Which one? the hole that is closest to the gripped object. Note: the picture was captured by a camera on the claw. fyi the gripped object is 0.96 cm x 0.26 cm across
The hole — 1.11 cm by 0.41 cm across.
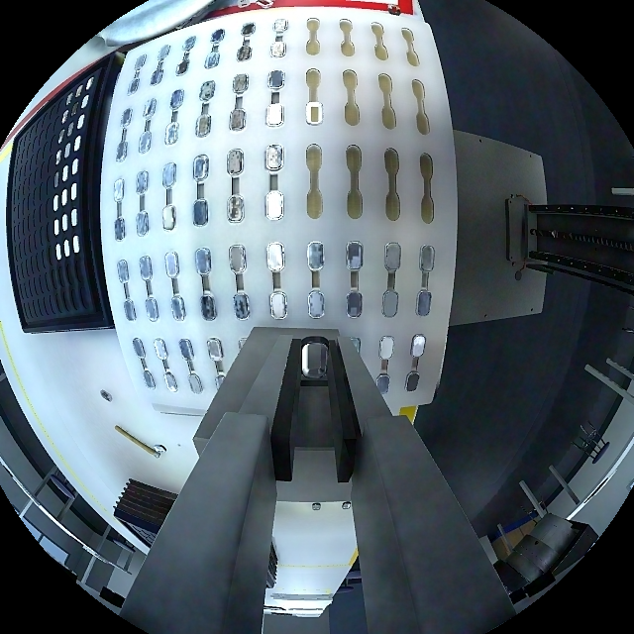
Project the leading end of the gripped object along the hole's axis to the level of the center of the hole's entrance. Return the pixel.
(313, 386)

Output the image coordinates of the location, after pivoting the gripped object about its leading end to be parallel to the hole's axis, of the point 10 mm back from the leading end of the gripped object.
(314, 350)

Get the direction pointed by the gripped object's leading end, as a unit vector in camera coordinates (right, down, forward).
[-0.03, 0.88, 0.48]

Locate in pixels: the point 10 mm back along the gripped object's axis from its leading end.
(314, 353)

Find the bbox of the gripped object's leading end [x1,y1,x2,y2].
[301, 374, 325, 379]

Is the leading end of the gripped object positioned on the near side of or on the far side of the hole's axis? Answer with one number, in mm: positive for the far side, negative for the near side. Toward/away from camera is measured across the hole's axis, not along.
-2.2

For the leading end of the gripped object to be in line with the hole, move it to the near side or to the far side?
Far side

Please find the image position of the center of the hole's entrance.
(313, 383)

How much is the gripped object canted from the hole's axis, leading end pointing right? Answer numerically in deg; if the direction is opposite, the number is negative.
0.2

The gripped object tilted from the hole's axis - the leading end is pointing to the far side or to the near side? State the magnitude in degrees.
Far side, 10.6°

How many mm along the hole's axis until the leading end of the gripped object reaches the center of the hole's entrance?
4.1 mm

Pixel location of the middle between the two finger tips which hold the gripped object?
(314, 355)

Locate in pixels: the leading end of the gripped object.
(313, 376)
